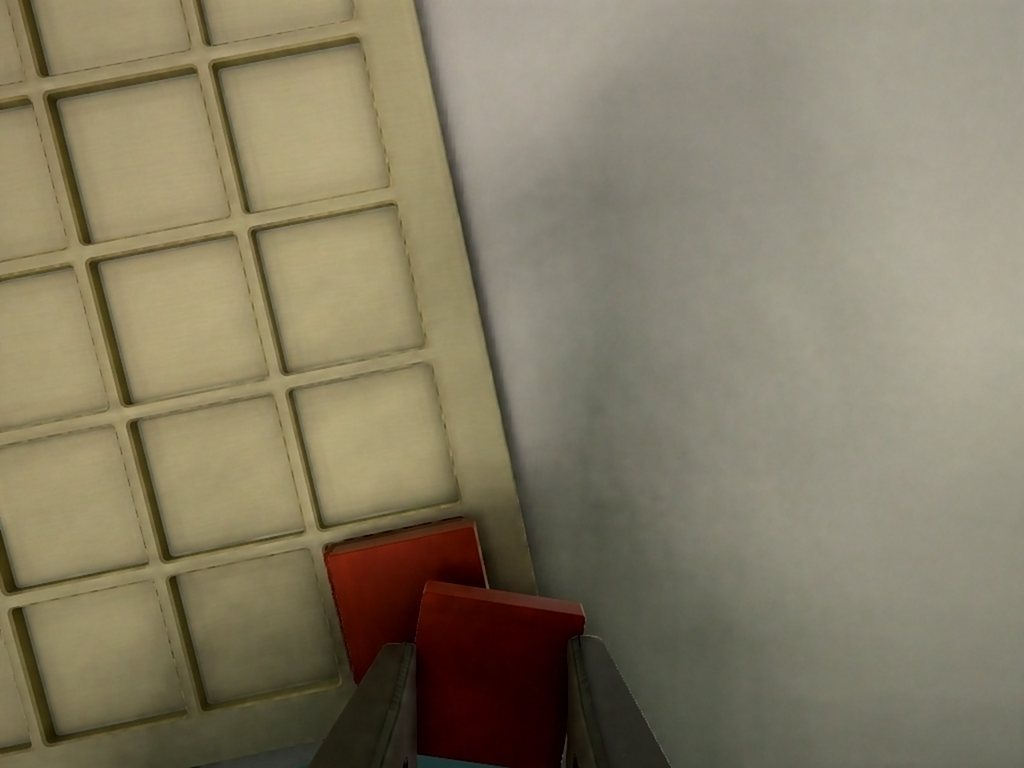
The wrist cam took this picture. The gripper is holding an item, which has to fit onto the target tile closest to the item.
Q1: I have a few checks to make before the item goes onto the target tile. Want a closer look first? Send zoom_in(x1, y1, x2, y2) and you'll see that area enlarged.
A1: zoom_in(180, 278, 670, 768)
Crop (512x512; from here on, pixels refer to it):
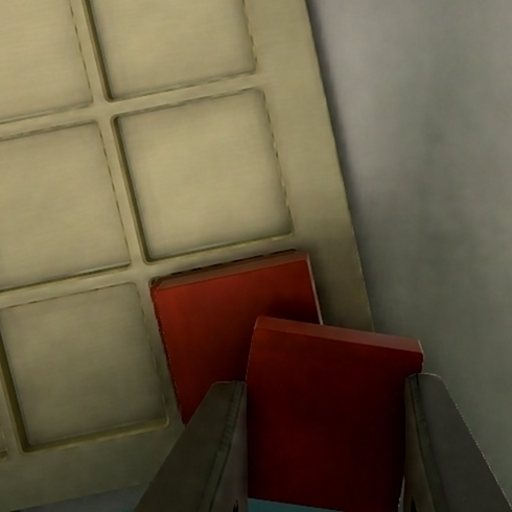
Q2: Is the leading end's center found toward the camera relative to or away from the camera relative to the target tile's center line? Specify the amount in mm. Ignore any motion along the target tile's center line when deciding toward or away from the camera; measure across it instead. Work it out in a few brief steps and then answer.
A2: Leading end at (326, 406), target tile at (246, 349)
Gap along the axis ≈ 6.5 mm
Pushed straight on, it lands at (326, 385)
Its miss has a component of 26.8 px away from the camera
Scale that way ≈ 6.0 px/mm
Offset = 26.8 / 6.0 = 4.5 mm
Answer: 4.5 mm away
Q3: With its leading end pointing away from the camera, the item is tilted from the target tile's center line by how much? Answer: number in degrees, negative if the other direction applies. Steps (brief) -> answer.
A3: Leading end at (326, 406)
10 mm back along its center line: (325, 442)
If it were straight, that would be at (326, 444)
The difference has a component of 1.5 px toward the camera
At about 7.04 px/mm, that's 1.5 / 7.04 = 0.2 mm
Its rear end leans asin(0.2 / 10) = 1° that way, so its leading end points away from the camera
Answer: 1
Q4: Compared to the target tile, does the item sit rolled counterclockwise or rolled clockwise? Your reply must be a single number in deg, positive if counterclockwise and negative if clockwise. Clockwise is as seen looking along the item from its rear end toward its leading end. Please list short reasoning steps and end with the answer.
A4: Across its leading end, its midline runs from (244, 394) to (406, 418)
Matched to the target tile, that would run from (245, 423) to (406, 389)
So it's rolled about 21° clockwise
Answer: -21
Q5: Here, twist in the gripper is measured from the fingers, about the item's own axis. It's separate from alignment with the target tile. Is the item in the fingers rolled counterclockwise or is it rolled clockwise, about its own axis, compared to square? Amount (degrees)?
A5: 9° clockwise
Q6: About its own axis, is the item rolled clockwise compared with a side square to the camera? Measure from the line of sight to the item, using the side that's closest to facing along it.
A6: Yes
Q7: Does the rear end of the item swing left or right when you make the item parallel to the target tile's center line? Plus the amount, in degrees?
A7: 1° right
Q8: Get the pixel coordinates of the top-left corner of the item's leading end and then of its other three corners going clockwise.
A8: (257, 314), (419, 338), (393, 496), (232, 473)
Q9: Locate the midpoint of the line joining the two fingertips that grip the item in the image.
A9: (326, 403)
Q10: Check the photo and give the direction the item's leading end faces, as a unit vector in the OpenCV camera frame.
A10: [-0.02, -0.04, 1.00]
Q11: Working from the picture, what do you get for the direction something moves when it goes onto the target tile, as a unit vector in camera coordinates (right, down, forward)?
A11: [-0.03, -0.06, 1.00]
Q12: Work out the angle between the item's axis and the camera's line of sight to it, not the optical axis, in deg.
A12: 27
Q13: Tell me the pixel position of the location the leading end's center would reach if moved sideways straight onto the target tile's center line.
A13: (241, 368)
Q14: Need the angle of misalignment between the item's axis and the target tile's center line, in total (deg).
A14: 1
